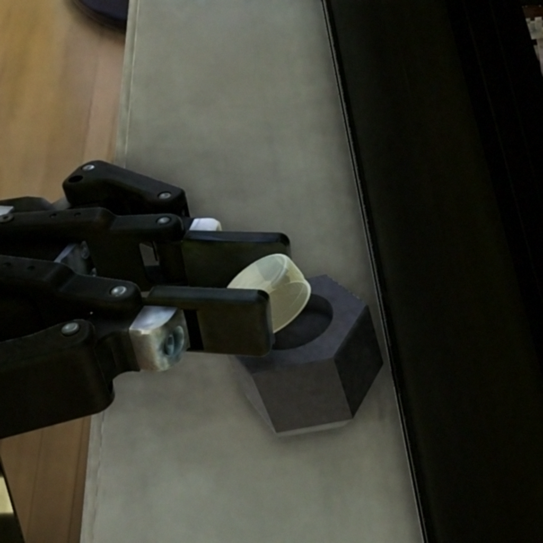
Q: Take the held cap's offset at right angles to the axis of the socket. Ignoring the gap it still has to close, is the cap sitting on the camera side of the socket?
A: Yes
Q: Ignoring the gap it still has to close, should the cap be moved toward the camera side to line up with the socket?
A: No
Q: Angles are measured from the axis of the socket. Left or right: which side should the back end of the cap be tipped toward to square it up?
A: Right
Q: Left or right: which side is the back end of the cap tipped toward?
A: Left
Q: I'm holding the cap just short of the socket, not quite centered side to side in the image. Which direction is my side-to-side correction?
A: Rightward.
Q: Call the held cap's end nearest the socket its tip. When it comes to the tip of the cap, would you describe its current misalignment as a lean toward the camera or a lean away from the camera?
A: Toward
